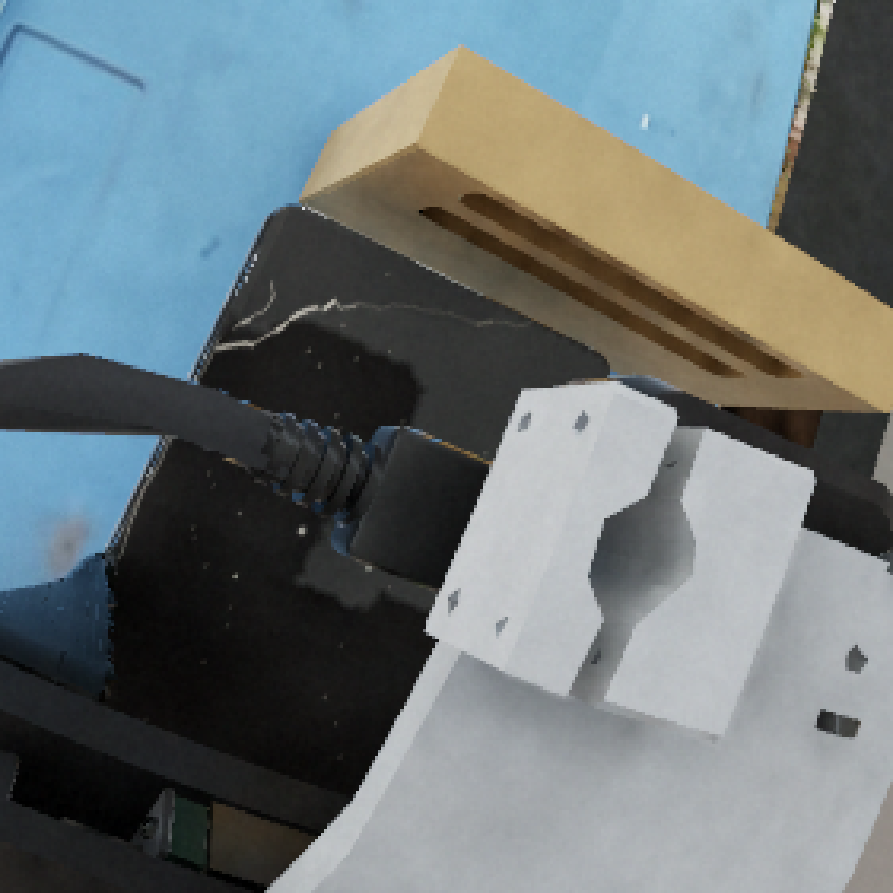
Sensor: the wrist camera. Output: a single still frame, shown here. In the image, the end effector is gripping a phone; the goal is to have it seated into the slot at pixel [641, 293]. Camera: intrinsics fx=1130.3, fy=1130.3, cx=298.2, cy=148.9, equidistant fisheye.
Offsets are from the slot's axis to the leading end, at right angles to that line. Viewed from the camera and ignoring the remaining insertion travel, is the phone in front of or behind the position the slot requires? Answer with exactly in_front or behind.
behind
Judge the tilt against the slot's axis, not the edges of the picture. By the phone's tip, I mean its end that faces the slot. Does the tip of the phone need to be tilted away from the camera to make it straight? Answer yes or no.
yes
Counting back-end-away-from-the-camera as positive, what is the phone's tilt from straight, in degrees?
4 degrees
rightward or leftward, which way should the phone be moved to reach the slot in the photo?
rightward
